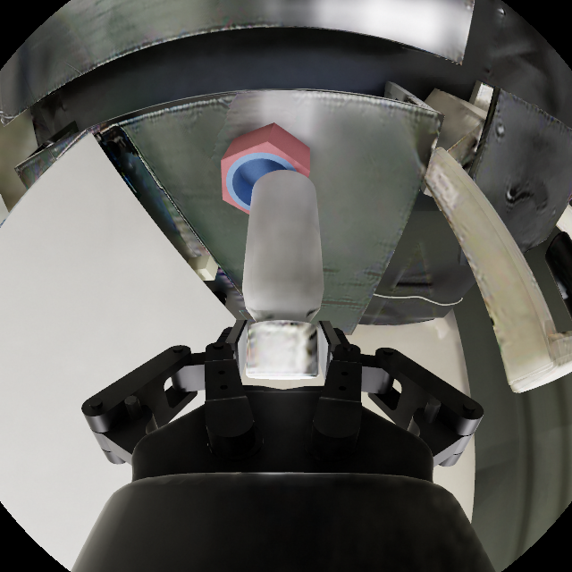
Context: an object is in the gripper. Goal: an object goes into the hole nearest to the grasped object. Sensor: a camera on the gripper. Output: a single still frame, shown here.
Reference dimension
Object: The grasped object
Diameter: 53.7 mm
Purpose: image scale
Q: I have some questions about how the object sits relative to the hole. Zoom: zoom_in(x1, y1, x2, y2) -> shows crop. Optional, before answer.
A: zoom_in(100, 70, 410, 380)
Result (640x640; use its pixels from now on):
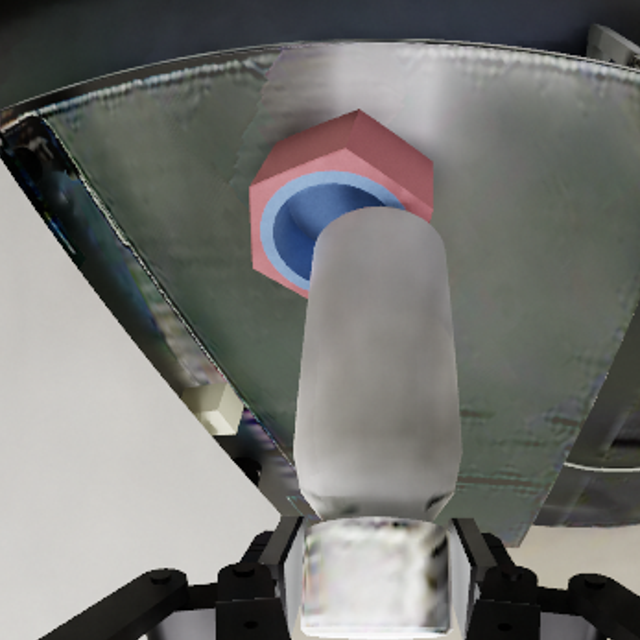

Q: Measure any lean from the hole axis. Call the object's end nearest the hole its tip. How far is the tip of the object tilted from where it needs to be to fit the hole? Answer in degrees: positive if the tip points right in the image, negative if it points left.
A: -6°

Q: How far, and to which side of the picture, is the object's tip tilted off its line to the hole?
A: 6° to the left

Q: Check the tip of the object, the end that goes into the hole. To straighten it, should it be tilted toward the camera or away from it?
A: Away from it

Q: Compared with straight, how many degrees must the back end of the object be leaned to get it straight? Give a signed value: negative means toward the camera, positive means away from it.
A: -8°

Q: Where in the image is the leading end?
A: [379, 252]

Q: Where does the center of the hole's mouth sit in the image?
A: [336, 239]

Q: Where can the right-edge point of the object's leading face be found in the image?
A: [440, 260]

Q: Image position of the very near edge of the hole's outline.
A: [345, 184]

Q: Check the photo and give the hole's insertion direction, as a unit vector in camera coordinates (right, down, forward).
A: [0.07, -0.84, 0.54]

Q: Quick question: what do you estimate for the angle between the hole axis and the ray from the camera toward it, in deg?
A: 35°

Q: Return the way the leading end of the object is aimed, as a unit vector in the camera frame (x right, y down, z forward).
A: [0.00, -0.91, 0.41]

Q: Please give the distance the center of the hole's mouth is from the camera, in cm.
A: 22.5 cm

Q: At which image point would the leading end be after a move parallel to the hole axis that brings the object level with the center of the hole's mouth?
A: [381, 240]
